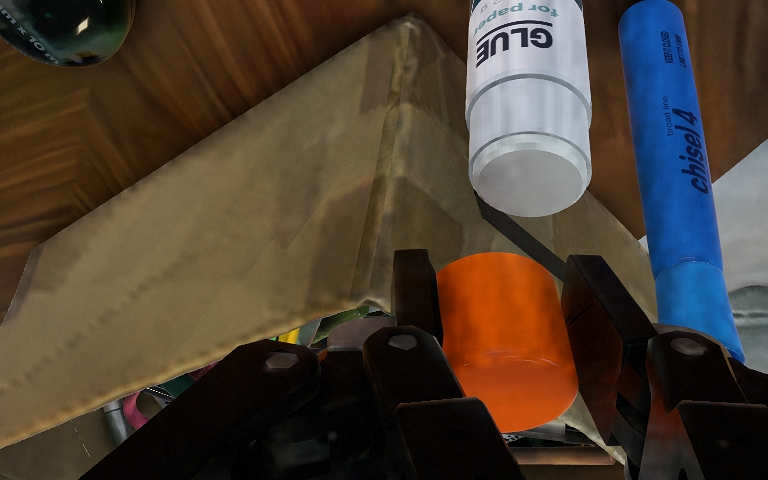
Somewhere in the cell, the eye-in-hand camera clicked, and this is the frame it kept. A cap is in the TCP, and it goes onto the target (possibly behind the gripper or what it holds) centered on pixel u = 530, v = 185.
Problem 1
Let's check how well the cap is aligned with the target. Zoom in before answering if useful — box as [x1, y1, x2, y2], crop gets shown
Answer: [300, 90, 690, 480]
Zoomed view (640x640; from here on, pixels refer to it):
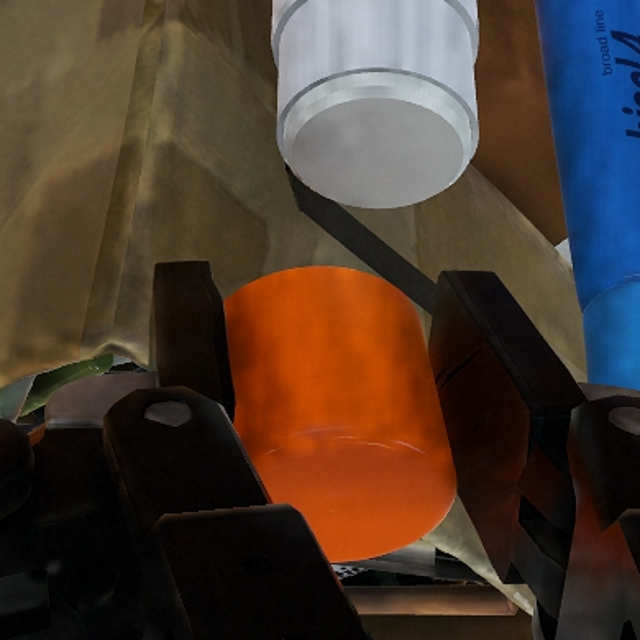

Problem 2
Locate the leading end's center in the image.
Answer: (312, 338)

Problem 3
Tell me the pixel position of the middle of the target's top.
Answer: (378, 156)

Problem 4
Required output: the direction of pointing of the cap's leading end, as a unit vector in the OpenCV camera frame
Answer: [-0.01, -0.71, 0.71]

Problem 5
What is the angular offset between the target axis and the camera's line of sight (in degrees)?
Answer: 49

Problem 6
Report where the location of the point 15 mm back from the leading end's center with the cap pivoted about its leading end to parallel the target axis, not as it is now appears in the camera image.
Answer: (309, 441)

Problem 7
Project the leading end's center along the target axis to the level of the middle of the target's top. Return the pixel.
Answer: (314, 246)

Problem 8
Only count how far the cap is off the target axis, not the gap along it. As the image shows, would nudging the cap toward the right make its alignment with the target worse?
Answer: No

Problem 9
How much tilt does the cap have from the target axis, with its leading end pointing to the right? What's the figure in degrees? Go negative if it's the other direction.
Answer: -7

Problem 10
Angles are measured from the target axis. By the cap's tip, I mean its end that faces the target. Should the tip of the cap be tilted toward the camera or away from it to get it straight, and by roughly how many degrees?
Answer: Toward the camera, 7°

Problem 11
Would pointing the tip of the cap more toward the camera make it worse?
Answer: No

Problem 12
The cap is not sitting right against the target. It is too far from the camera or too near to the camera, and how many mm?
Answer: Too far from the camera, by 18.2 mm.

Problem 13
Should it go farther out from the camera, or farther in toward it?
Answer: Farther in toward the camera, 18.2 mm.
